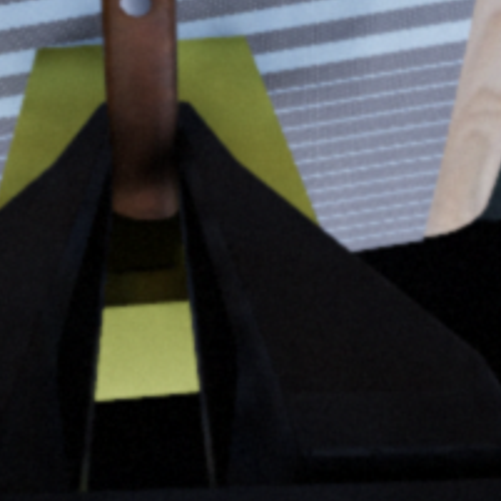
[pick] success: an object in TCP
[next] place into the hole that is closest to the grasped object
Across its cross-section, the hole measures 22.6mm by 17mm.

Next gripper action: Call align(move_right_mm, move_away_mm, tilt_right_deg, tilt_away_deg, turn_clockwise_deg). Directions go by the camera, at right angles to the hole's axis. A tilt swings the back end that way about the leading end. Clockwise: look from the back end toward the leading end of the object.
align(-1.5, -6.3, -1, -5, -9)

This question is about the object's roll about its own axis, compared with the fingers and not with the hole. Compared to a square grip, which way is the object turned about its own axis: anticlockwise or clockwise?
Clockwise
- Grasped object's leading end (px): (145, 202)
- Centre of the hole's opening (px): (141, 234)
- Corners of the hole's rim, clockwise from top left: (97, 204), (182, 197), (191, 267), (94, 275)
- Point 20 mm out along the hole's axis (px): (137, 181)
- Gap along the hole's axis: 2.5 mm
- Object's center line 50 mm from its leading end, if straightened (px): (135, 51)
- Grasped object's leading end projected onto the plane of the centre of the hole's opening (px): (145, 208)
